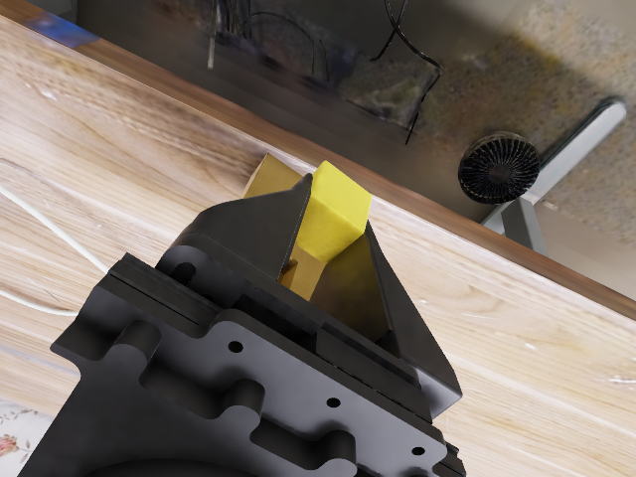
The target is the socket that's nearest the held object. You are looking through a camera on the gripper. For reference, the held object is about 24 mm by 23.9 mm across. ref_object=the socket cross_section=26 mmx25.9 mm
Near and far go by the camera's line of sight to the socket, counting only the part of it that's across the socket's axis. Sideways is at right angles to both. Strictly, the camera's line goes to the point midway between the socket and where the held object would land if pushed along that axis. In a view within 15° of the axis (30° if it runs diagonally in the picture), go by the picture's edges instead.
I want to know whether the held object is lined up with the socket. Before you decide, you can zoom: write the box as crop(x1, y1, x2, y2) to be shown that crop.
crop(210, 190, 390, 370)
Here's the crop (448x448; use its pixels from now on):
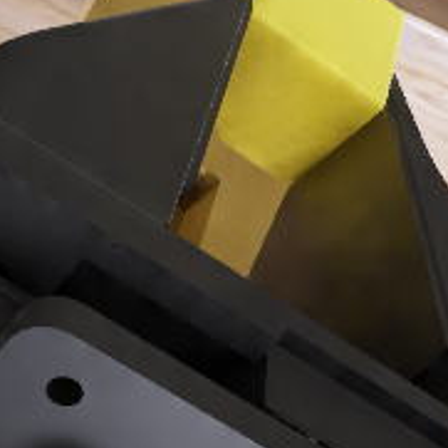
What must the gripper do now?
Twist the held object 3.0° anticlockwise, as seen from its tail end. Then slide it straight in.
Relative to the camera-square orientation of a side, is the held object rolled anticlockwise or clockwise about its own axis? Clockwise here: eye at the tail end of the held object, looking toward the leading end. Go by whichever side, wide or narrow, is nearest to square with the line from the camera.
Anticlockwise
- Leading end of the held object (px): (247, 100)
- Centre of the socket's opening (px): (147, 193)
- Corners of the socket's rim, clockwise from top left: (108, 109), (221, 178), (187, 283), (61, 211)
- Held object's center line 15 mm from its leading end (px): (300, 46)
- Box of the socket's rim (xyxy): [61, 109, 221, 283]
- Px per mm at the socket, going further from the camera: 4.1
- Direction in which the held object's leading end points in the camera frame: [-0.56, 0.53, 0.64]
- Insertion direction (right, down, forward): [-0.56, 0.52, 0.65]
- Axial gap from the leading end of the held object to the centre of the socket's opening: 32.8 mm
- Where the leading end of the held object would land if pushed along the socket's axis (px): (150, 194)
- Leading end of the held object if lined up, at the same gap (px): (243, 98)
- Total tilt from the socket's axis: 0.7°
